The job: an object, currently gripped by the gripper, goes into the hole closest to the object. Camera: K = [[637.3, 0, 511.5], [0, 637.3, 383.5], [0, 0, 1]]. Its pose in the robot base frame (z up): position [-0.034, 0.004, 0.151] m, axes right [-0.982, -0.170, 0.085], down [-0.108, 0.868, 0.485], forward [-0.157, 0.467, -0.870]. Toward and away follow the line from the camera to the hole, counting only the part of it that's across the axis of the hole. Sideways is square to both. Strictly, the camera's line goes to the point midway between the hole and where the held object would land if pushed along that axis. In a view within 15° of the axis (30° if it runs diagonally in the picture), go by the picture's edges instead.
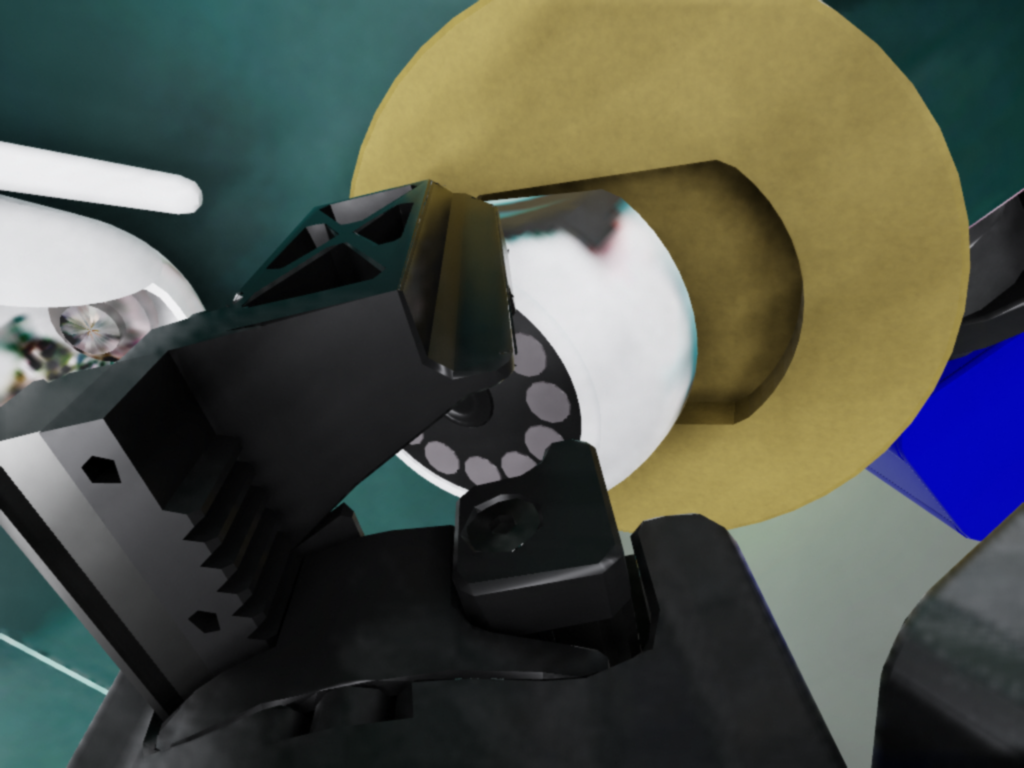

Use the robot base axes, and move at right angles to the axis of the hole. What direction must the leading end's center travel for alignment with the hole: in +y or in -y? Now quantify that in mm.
-y, 5.3 mm
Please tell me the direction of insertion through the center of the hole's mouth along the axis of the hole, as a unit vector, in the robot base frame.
[-0.39, -0.13, -0.91]
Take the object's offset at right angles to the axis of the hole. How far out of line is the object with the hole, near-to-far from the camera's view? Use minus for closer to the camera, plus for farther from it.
+10.2 mm
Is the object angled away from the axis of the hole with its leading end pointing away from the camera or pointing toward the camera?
toward
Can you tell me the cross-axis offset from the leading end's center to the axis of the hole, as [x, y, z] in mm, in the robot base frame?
[-16.7, -5.3, 7.8]
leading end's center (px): (521, 329)
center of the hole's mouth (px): (610, 313)
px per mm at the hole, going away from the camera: 3.8
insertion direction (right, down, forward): [0.32, -0.52, 0.79]
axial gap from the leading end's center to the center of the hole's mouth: 9.2 mm
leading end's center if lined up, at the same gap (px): (602, 331)
